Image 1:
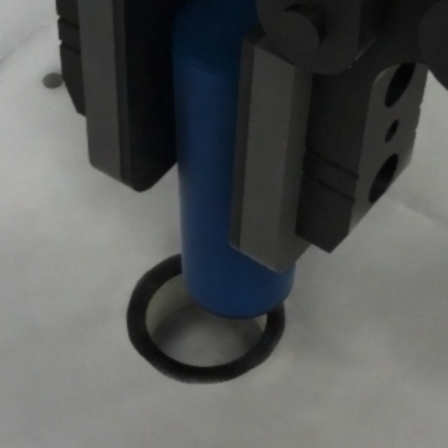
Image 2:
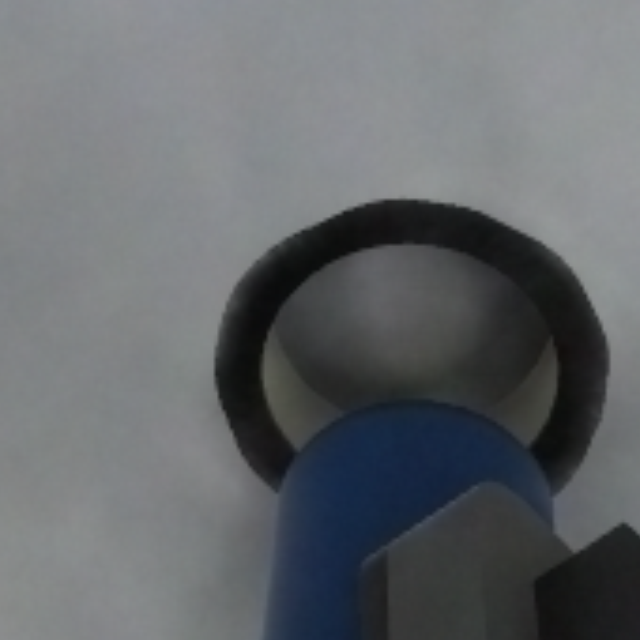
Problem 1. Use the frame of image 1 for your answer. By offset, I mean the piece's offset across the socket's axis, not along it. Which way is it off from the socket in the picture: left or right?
Right
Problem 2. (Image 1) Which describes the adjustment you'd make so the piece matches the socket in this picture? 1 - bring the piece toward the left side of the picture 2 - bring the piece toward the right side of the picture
1
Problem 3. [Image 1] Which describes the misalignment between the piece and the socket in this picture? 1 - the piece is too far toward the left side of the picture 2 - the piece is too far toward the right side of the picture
2
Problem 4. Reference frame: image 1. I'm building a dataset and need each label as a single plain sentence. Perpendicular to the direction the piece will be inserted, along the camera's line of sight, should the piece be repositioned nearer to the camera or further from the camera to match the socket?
It should be repositioned nearer to the camera.
